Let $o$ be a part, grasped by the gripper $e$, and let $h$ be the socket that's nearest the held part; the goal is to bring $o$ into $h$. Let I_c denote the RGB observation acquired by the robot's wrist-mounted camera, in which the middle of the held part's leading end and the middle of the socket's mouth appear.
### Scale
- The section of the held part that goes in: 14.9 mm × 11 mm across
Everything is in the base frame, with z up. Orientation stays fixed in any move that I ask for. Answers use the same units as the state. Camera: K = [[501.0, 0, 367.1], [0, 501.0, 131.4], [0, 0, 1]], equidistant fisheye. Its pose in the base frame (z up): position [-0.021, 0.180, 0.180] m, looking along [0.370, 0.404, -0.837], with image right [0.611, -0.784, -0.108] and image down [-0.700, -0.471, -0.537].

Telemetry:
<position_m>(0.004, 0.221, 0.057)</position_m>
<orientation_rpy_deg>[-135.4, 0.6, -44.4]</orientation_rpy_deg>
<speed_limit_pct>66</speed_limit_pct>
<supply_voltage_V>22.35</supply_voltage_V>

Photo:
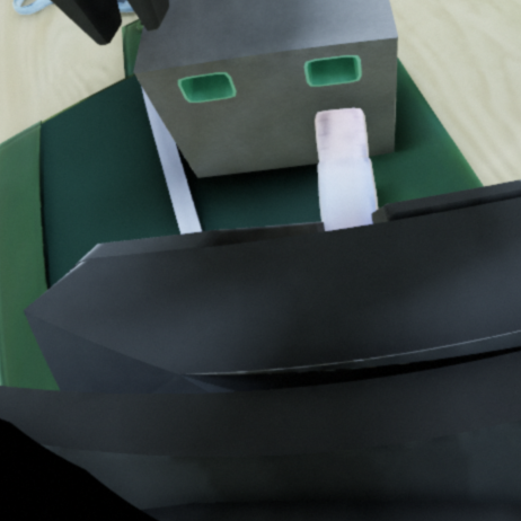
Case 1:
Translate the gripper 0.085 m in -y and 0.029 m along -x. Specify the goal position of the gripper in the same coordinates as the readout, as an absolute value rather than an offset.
(-0.025, 0.136, 0.057)
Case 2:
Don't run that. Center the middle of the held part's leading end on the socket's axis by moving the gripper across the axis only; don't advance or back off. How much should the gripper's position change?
(0.000, 0.000, 0.004)
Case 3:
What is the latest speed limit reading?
66%
